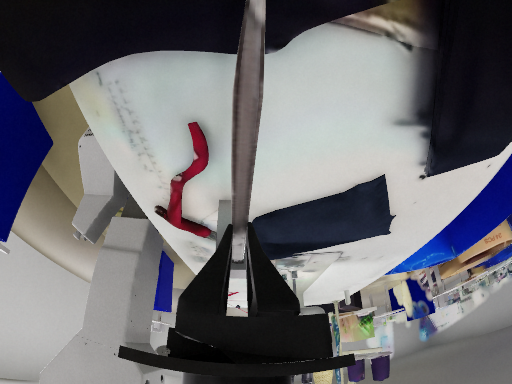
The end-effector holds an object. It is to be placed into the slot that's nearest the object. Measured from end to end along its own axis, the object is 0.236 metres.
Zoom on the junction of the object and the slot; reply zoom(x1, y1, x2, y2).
zoom(190, 210, 290, 310)
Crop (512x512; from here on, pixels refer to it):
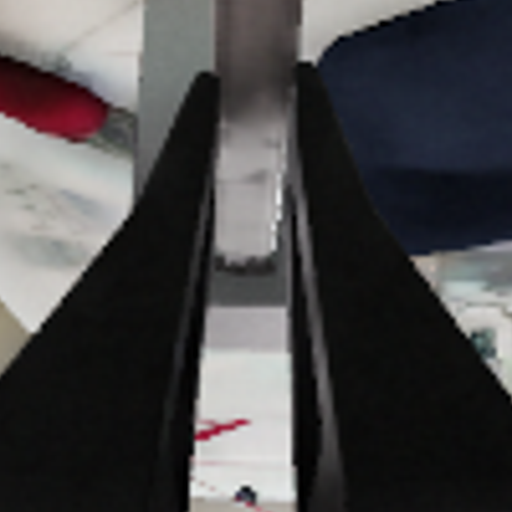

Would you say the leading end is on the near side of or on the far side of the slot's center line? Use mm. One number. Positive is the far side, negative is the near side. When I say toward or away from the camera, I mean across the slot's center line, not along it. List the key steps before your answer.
Leading end at [245, 250], slot at [245, 265]
Gap along the axis ≈ 15.1 mm
Pushed straight in, it lands at [245, 275]
Its miss has a component of 9.7 px to the near side
Scale that way ≈ 4.4 px/mm
Offset = 9.7 / 4.4 = 2.2 mm
Answer: -2.2

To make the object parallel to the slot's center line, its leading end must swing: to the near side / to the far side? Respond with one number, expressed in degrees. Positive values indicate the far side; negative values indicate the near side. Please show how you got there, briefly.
If it were straight, the object would be seen about 20° from end-on
It's seen about 19° from end-on
Its rear end leans 20 - 19 = 1° to the near side, so its leading end points to the far side
Answer: -1

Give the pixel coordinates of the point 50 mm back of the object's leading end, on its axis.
[250, 149]

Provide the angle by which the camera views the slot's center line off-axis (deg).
20 deg

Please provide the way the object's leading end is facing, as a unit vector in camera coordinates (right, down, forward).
[-0.09, 0.59, 0.80]

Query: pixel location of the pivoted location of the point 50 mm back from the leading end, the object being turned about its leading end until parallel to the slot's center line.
[246, 143]
